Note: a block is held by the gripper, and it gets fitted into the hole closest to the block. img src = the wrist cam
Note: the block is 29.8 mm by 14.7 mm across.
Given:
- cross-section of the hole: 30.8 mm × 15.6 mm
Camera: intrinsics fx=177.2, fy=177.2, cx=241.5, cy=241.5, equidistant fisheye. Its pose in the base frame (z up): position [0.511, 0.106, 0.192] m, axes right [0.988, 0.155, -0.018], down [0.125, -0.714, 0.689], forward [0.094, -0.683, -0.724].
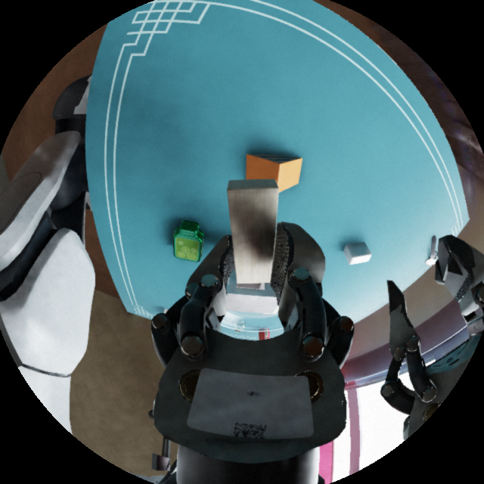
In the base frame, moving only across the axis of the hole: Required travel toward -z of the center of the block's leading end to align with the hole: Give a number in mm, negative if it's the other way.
+10.9
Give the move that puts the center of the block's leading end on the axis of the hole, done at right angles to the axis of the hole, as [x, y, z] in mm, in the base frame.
[2.9, 0.0, -10.9]
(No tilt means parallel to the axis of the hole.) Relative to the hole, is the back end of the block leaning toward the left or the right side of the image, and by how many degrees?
Toward the left side, 12 degrees
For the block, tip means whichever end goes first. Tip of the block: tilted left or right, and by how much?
Right by 12°
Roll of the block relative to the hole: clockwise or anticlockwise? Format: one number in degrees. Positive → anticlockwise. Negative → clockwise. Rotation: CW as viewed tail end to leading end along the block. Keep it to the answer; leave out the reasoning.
+1
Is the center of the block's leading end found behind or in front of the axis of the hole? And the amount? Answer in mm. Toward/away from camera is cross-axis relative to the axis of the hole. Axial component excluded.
in front, 11.3 mm
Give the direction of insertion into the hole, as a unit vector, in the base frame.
[0.00, -1.00, 0.00]
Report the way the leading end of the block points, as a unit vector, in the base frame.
[0.20, -0.98, 0.04]
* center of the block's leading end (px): (253, 277)
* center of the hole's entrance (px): (250, 282)
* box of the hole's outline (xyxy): [236, 275, 264, 289]
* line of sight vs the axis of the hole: 35°
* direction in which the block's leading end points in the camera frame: [0.05, 0.75, 0.66]
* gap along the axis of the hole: 25.9 mm
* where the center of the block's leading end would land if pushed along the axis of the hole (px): (248, 291)
